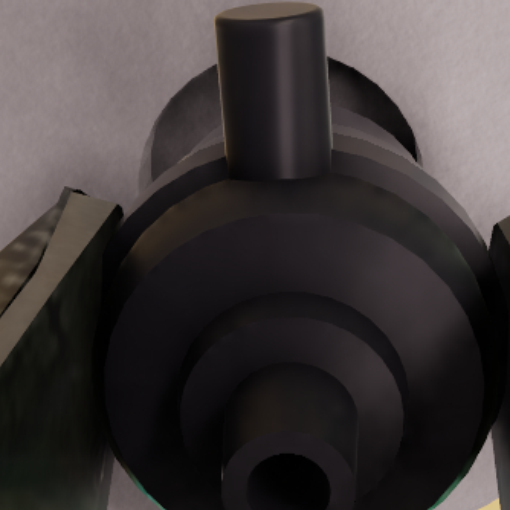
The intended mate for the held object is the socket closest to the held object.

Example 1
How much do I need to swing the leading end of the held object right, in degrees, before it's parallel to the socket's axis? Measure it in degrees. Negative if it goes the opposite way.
0
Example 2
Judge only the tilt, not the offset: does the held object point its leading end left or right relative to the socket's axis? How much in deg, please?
0 degrees
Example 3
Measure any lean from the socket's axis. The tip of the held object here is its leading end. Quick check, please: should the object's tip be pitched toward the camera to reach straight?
No
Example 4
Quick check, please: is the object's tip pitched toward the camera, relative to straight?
Yes
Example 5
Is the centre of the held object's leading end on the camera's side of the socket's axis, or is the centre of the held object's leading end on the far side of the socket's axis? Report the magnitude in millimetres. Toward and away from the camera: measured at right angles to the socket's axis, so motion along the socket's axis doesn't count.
3.6 mm to the far side
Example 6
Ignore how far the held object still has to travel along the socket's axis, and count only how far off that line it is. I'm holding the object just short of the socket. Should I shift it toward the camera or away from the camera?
I should shift it toward the camera.
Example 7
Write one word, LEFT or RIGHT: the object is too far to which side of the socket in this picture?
RIGHT
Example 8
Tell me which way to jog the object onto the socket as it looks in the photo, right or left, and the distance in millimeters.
Left, 2.2 millimeters
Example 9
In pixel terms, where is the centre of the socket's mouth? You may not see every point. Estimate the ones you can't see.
(280, 192)
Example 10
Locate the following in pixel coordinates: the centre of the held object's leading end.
(299, 235)
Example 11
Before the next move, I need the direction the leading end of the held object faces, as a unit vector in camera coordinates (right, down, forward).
[0.06, -0.30, 0.95]
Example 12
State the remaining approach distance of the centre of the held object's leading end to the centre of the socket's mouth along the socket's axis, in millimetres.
Can't tell exactly from nearly end-on: about 0 to 10 mm. A side view would help.
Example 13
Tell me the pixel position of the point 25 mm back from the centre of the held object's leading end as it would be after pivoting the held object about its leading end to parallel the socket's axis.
(296, 317)
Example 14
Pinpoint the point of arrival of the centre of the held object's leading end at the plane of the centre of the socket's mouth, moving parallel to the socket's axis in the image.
(299, 226)
